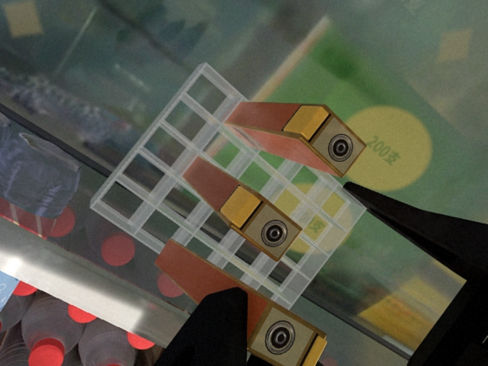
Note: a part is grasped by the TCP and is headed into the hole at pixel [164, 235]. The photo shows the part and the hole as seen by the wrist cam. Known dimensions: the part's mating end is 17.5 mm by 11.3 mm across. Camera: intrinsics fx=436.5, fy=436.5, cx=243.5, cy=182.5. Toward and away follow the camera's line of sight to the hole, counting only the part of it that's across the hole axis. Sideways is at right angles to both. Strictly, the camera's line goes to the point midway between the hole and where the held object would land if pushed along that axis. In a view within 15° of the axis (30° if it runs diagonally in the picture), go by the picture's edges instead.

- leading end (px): (180, 261)
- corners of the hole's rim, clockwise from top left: (155, 209), (192, 235), (172, 260), (134, 235)
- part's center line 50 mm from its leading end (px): (231, 299)
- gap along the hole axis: 11.3 mm
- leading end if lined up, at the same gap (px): (168, 244)
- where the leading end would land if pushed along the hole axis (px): (175, 251)

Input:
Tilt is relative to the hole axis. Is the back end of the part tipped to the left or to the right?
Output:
right

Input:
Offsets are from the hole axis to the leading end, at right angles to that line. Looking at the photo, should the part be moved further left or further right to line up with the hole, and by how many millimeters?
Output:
Further left, 1.6 mm

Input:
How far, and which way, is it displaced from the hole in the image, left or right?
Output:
1.6 mm right

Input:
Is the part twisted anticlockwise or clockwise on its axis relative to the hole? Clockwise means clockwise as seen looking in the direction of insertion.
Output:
anticlockwise

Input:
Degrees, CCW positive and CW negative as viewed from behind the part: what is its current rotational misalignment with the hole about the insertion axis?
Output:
3°

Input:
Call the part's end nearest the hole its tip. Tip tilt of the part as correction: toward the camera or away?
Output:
As correction, the tip should be tilted 5° toward the camera.

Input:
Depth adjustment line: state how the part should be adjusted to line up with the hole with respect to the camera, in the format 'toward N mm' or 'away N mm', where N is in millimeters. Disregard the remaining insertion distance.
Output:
toward 8.3 mm

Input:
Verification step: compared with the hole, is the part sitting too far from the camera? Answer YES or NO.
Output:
YES
